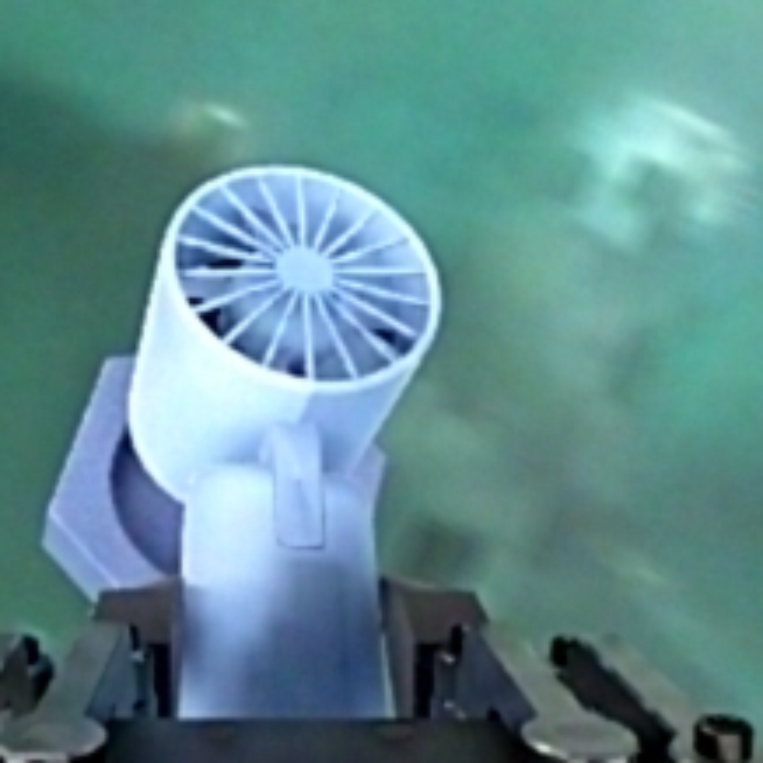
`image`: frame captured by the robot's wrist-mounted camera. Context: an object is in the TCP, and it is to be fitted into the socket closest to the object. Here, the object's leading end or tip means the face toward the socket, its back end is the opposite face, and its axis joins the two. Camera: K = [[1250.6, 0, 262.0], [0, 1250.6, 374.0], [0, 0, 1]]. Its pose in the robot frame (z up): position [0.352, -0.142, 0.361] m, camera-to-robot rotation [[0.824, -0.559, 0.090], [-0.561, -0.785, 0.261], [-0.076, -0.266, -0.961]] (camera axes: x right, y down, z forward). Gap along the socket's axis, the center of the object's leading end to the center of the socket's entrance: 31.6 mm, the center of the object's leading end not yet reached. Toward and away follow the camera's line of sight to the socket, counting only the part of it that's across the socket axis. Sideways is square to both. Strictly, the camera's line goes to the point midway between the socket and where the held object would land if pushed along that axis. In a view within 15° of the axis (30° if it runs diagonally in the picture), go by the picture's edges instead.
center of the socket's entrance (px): (225, 481)
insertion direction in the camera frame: [-0.20, 0.44, 0.88]

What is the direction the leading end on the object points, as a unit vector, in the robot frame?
[-0.43, -0.10, -0.90]

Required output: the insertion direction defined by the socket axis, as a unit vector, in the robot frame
[-0.34, 0.00, -0.94]
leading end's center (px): (243, 424)
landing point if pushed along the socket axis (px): (218, 476)
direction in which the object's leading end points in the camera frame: [-0.23, 0.56, 0.80]
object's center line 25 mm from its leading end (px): (269, 361)
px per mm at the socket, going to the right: 4.1

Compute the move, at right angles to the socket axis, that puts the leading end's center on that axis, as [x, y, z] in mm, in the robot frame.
[0.6, -2.1, -0.2]

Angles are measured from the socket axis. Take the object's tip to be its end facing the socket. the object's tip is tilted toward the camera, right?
yes

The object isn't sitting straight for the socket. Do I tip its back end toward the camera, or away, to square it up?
Toward

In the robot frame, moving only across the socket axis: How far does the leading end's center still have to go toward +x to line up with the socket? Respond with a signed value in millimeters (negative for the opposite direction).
+0.6
